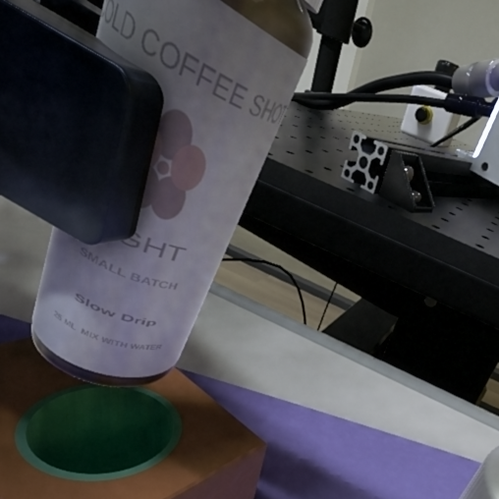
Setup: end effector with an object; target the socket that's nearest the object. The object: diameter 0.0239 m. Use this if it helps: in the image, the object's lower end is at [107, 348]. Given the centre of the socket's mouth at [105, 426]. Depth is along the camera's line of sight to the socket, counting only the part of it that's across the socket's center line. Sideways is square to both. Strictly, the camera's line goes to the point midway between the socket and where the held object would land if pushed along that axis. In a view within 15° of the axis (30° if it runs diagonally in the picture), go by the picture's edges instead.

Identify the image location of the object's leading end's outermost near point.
[107, 391]
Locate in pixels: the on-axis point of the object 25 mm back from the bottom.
[146, 231]
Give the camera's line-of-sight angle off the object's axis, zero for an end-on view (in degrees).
52
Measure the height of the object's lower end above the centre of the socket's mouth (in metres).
0.0200
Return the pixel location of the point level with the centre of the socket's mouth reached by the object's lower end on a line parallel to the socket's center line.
[108, 427]
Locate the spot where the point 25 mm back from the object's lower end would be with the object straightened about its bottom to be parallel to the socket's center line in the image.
[106, 217]
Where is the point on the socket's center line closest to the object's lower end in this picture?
[104, 347]
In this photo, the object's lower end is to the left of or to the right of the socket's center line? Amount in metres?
0.0006 m right
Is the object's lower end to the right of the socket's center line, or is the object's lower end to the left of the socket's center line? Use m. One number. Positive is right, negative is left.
0.0006
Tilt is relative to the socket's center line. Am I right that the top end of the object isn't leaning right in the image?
No
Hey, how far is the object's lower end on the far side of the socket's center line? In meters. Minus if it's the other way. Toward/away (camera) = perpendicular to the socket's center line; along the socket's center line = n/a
-0.0003
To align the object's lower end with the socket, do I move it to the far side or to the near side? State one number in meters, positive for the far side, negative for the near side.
0.0003
